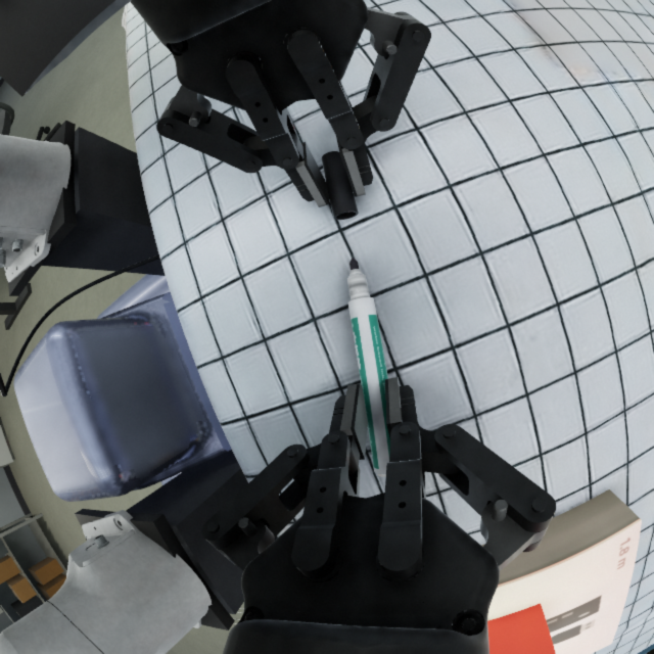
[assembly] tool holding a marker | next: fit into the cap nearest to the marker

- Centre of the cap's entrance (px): x=346, y=215
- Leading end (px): x=352, y=257
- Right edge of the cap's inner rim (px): x=355, y=213
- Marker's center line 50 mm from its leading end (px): x=368, y=342
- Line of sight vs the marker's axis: 71°
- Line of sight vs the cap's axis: 72°
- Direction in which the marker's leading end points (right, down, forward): [-0.16, -0.98, 0.13]
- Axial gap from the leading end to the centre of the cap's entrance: 28.0 mm
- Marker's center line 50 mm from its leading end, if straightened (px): x=370, y=341
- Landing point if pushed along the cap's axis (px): x=342, y=213
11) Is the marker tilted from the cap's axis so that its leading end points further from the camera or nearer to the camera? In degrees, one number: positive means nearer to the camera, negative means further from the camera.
-8
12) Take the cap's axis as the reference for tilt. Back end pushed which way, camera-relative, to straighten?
Away from the camera.
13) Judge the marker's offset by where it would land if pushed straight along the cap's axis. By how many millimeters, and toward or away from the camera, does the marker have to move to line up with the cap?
5.0 mm away from the camera.
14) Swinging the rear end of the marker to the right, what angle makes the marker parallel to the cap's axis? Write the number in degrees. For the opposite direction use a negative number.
1
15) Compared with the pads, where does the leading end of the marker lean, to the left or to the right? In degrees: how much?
0°
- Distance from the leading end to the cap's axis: 5.3 mm
